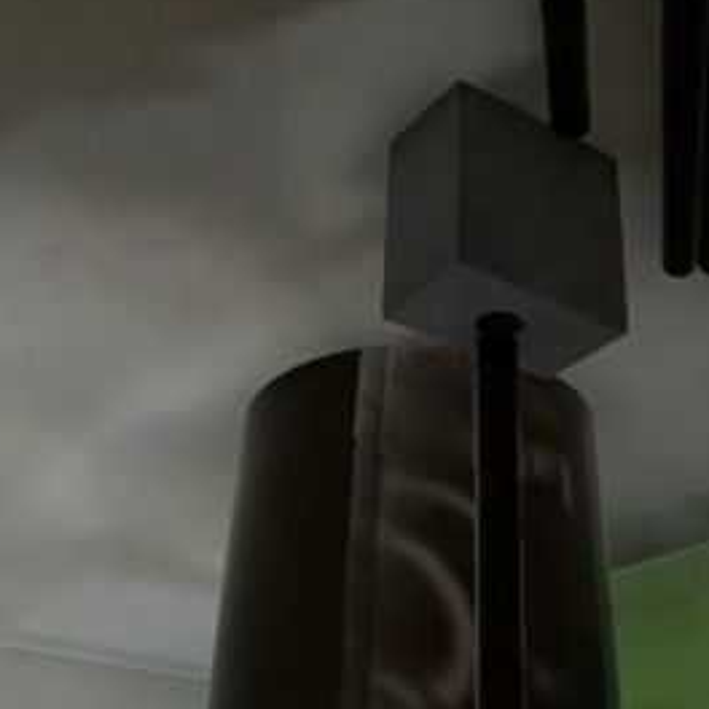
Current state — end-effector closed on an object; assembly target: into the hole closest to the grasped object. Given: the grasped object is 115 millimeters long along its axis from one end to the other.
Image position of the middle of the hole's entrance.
(498, 324)
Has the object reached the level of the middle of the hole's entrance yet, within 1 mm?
yes
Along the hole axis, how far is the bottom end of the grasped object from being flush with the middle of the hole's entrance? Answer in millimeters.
0.5 mm
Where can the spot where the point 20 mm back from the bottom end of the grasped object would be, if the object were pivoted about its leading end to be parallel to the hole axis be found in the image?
(496, 529)
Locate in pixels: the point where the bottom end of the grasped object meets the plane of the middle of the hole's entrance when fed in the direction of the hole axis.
(495, 338)
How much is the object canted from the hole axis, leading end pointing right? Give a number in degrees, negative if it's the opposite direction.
-1
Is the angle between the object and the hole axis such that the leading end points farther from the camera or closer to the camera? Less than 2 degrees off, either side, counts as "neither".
neither
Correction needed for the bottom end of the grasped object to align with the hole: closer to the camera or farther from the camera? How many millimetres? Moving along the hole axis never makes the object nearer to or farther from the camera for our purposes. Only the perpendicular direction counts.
2.6 mm closer
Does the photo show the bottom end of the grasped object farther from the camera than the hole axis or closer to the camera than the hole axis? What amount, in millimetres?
2.6 mm farther
